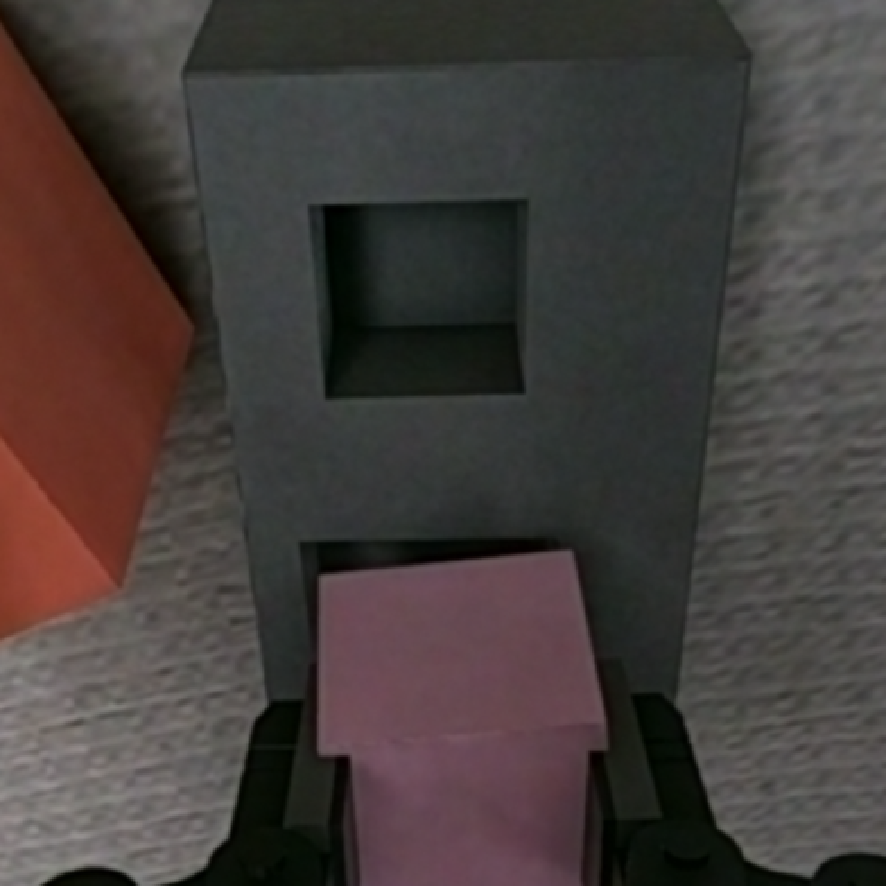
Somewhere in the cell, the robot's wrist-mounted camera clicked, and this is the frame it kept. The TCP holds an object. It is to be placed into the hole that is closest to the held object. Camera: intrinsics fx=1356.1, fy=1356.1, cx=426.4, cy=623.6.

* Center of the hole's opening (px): (432, 639)
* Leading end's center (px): (462, 659)
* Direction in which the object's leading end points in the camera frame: [0.00, -0.62, 0.79]
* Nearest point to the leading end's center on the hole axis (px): (433, 674)
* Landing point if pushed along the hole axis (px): (460, 624)
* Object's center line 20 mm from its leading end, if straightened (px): (466, 757)

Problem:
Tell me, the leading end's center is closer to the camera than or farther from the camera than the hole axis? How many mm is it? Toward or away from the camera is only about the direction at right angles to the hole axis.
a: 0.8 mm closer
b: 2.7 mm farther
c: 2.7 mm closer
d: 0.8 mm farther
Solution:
c

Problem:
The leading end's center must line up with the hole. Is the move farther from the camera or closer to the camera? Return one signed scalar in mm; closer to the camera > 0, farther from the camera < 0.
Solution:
-2.7

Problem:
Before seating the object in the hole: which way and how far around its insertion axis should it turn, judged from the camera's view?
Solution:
clockwise 6°

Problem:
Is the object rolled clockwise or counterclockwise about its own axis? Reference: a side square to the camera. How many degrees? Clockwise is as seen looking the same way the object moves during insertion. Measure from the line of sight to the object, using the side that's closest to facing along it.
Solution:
5° counterclockwise
